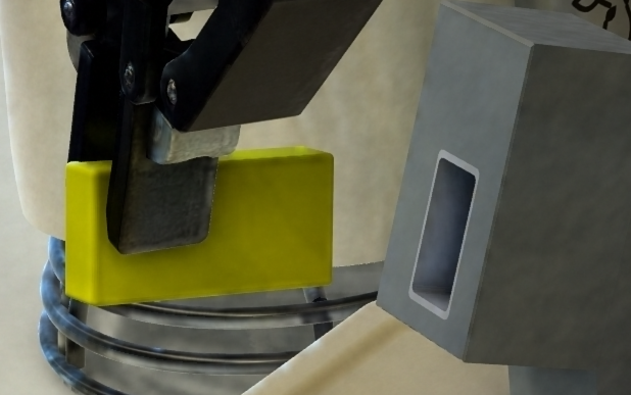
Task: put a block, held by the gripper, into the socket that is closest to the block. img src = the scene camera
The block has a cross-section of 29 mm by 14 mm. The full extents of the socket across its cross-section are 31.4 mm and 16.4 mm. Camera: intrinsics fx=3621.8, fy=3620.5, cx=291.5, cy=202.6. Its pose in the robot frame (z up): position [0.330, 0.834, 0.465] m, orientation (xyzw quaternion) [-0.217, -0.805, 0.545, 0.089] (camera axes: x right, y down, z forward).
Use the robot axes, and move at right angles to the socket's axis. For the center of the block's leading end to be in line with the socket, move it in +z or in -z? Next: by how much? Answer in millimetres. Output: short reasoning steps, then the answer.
Move down in the image ≈ 2.0 mm, along [0.32, 0.28, -0.90]
Move away from the camera ≈ -1.2 mm, along [0.09, -0.96, -0.26]
z: 2.0 × -0.9 + -1.2 × -0.26 = -1.5 mm
Answer: -z, 1.5 mm

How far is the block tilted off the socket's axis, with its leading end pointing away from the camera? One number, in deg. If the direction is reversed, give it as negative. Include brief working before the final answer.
Leading end at (318, 215)
50 mm back along its center line: (114, 231)
If it were straight, that would be at (113, 198)
The difference has a component of 1.4 px towards the camera
At about 2.12 px/mm, that's 1.4 / 2.12 = 0.7 mm
Its rear end leans asin(0.7 / 50) = 1° that way, so its leading end points away from the camera
Answer: 1

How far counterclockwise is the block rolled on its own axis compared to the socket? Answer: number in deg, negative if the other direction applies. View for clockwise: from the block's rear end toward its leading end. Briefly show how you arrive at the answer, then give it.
Across its leading end, its midline runs from (317, 280) to (319, 149)
Matched to the socket, that would run from (313, 278) to (324, 151)
So it's rolled about 8° counterclockwise
Answer: 8

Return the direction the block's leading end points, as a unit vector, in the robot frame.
[-0.98, -0.05, -0.21]

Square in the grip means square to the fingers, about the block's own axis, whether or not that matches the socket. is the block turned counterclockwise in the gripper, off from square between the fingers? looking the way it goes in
yes

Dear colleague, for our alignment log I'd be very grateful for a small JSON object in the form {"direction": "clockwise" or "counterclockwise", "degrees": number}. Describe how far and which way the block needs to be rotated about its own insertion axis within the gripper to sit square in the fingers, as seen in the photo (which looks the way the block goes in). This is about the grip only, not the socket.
{"direction": "clockwise", "degrees": 22}

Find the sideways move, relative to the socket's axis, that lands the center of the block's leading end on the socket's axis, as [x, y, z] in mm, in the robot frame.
[0.5, 1.7, -1.5]

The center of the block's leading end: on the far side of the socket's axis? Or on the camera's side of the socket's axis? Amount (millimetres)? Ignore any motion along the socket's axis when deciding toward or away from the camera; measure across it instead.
far side, 1.2 mm

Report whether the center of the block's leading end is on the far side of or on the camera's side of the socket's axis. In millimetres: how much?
far side, 1.2 mm

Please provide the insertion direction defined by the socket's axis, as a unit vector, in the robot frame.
[-0.94, 0.00, -0.34]

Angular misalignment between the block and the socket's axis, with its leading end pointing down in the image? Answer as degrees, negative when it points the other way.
-8

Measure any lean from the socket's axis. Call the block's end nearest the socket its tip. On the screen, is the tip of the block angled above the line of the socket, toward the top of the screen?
Yes

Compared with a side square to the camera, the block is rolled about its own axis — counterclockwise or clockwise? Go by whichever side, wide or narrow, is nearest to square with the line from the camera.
clockwise

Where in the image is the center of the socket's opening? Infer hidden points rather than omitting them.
(443, 234)

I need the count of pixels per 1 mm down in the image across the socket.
4.5

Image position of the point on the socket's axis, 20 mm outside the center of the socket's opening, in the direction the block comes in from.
(365, 228)

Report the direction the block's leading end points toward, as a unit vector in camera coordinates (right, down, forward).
[0.87, -0.07, 0.50]

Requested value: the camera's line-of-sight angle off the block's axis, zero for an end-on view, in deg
60°

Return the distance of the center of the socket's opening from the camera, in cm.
80.2 cm

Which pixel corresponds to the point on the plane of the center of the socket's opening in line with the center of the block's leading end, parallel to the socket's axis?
(441, 224)
